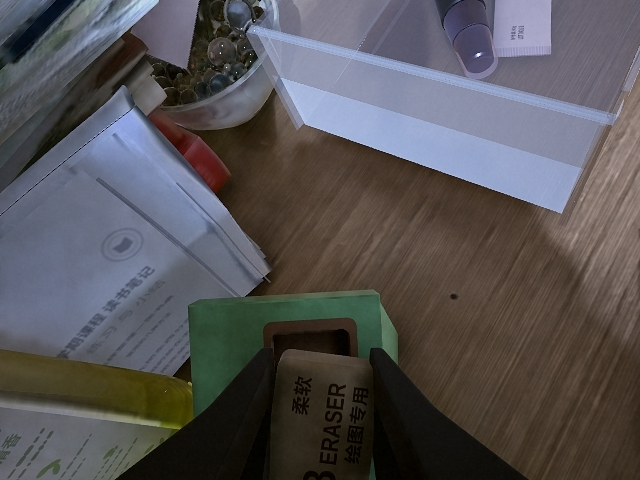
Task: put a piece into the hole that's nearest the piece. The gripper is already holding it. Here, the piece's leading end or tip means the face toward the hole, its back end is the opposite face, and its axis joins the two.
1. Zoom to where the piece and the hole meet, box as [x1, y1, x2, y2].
[210, 250, 440, 480]
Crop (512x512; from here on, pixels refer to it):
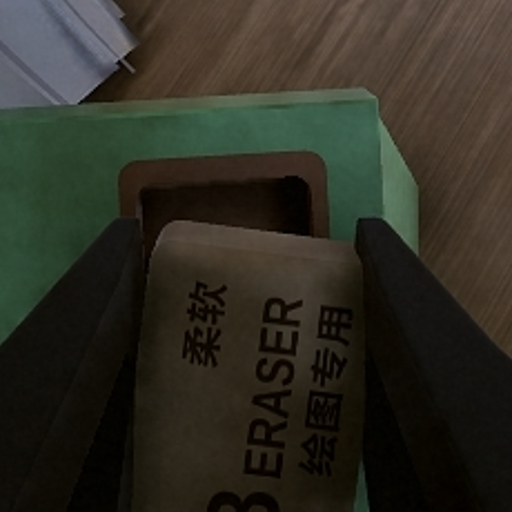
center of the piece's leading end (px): [245, 392]
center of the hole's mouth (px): [230, 316]
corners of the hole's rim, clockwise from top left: [134, 185], [310, 175], [325, 446], [149, 457]
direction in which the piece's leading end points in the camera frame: [0.01, 0.04, 1.00]
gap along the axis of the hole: 28.5 mm
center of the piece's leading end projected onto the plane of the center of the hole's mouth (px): [241, 313]
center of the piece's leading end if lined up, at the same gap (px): [231, 396]
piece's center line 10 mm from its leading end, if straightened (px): [247, 430]
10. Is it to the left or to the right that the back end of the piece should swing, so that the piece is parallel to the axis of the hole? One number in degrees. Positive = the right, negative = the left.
2
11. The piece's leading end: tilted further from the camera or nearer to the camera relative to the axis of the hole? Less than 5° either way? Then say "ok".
ok
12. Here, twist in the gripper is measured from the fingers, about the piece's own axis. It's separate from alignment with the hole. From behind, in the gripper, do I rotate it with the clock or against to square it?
against
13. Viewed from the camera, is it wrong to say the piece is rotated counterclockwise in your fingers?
Yes
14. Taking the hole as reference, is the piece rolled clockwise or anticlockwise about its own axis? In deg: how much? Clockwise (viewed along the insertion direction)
10° clockwise
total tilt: 2°
